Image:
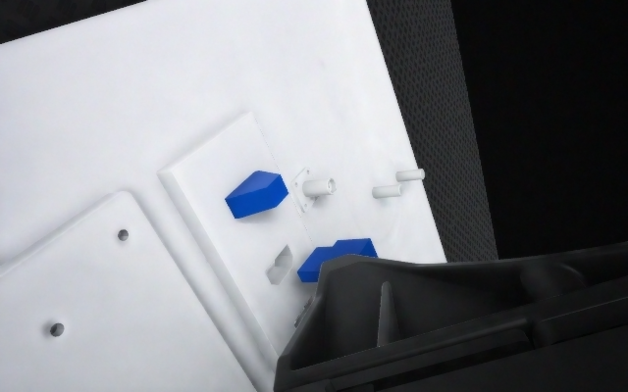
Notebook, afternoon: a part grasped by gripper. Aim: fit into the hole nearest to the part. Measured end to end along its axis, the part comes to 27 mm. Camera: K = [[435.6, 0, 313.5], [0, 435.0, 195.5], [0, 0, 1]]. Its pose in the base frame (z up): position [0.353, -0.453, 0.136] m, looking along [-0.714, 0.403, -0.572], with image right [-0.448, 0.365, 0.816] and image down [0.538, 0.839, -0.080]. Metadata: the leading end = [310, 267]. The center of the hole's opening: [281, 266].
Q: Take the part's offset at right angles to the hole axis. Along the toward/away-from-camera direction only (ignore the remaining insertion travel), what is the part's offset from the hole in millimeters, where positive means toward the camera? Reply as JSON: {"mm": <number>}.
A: {"mm": -5.5}

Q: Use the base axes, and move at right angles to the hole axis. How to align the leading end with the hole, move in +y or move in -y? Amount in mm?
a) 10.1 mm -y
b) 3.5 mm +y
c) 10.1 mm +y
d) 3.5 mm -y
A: d
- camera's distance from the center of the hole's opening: 19.0 cm

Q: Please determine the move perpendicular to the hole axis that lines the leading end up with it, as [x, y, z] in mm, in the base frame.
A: [4.2, -3.5, 0.0]
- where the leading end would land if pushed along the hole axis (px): [289, 266]
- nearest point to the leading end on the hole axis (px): [303, 267]
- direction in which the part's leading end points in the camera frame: [-0.78, 0.11, 0.61]

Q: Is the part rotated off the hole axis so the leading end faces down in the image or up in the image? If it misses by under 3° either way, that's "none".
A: none

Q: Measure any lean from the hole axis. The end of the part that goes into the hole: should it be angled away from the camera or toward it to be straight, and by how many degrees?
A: Toward the camera, 3°

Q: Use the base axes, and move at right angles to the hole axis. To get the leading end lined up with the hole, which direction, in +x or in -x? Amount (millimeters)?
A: 4.2 mm +x
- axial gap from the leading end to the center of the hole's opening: 11.6 mm

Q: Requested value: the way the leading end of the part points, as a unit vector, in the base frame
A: [-0.02, 0.06, -1.00]

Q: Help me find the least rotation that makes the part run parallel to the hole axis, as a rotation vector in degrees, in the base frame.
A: [-3, -1, 0]
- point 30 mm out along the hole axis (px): [341, 267]
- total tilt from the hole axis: 3°
